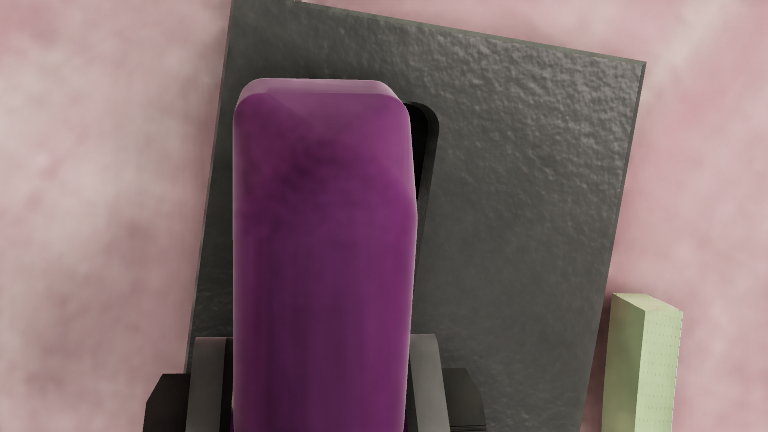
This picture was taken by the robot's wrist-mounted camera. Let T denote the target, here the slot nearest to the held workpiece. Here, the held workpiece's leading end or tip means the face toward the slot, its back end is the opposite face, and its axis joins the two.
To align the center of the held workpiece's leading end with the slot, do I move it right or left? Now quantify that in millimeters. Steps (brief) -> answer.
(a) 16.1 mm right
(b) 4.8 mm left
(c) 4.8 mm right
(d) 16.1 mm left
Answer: Leading end at [315, 252], slot at [339, 267]
Gap along the axis ≈ 6.9 mm
Pushed straight in, it lands at [313, 246]
Its miss has a component of 25.0 px left
Scale that way ≈ 5.18 px/mm
Offset = 25.0 / 5.18 = 4.8 mm
Answer: c
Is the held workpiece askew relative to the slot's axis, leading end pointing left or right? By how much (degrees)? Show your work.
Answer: Leading end at [315, 252]
30 mm back along its center line: [322, 321]
If it were straight, that would be at [325, 286]
The difference has a component of 3.2 px left
At about 6.76 px/mm, that's 3.2 / 6.76 = 0.5 mm
Its back end leans asin(0.5 / 30) = 1° that way, so its leading end points right
Answer: 1 degree right
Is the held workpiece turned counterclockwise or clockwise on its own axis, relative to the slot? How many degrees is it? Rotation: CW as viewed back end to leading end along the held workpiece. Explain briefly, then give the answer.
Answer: Across its leading end, its midline runs from [239, 252] to [389, 252]
Matched to the slot, that would run from [240, 243] to [388, 261]
So it's rolled about 7° counterclockwise
Answer: 7 degrees counterclockwise
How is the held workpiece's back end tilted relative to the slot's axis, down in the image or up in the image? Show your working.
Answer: Leading end at [315, 252]
30 mm back along its center line: [322, 321]
If it were straight, that would be at [325, 286]
The difference has a component of 35.8 px down in the image
At about 6.61 px/mm, that's 35.8 / 6.61 = 5.4 mm
Its back end leans asin(5.4 / 30) = 10° that way, so its leading end points up in the image
Answer: down
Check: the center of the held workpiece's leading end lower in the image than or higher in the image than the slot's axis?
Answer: higher
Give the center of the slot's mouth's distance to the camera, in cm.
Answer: 15.7 cm
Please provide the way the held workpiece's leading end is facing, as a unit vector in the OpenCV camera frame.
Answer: [-0.11, -0.30, 0.95]
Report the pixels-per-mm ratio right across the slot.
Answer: 5.2
